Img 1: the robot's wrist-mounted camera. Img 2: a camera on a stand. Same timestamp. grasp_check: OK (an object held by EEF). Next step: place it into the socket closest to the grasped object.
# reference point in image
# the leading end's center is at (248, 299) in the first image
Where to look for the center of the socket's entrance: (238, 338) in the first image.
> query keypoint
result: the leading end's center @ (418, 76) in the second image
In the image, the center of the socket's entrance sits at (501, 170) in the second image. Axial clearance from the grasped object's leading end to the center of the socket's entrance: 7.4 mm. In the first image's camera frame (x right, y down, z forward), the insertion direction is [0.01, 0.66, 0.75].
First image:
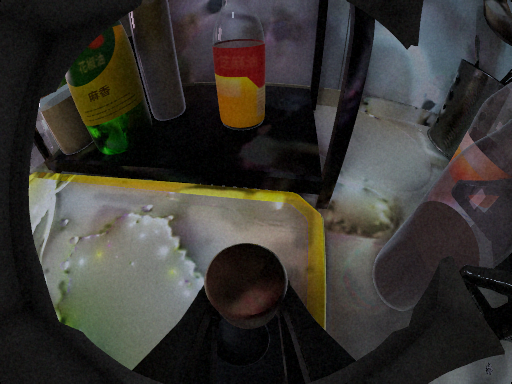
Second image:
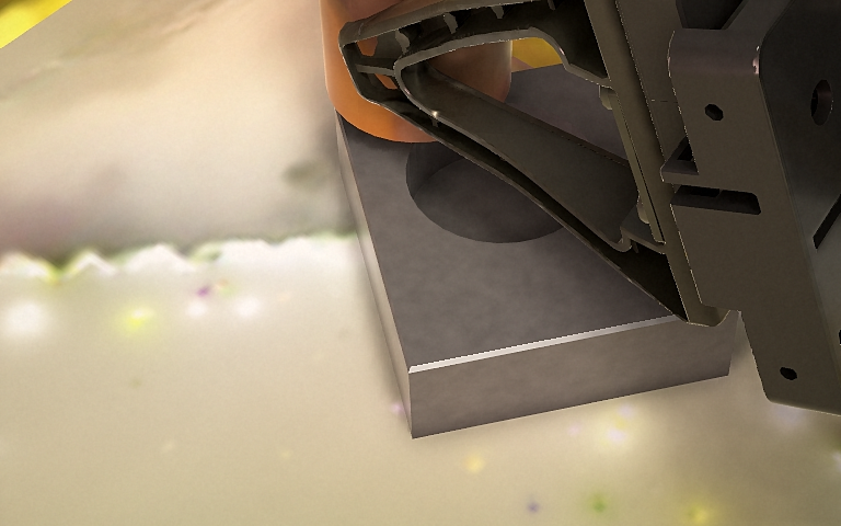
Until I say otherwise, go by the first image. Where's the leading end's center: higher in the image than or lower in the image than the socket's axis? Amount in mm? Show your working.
Leading end at (248, 299), socket at (238, 338)
Gap along the axis ≈ 7.4 mm
Pushed straight in, it lands at (248, 302)
Its miss has a component of 36.1 px up in the image
Scale that way ≈ 1.65 px/mm
Offset = 36.1 / 1.65 = 21.9 mm
Final answer: 21.9 mm higher
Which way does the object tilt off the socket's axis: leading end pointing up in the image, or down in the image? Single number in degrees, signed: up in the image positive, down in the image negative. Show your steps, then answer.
Leading end at (248, 299)
30 mm back along its center line: (246, 284)
If it were straight, that would be at (245, 284)
The difference has a component of 0.0 px down in the image
At about 2.16 px/mm, that's 0.0 / 2.16 = 0.0 mm
Its tail end leans asin(0.0 / 30) = 0° that way
Final answer: 0
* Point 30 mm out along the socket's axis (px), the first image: (232, 334)
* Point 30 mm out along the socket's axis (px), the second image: (502, 47)
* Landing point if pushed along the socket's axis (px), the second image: (419, 105)
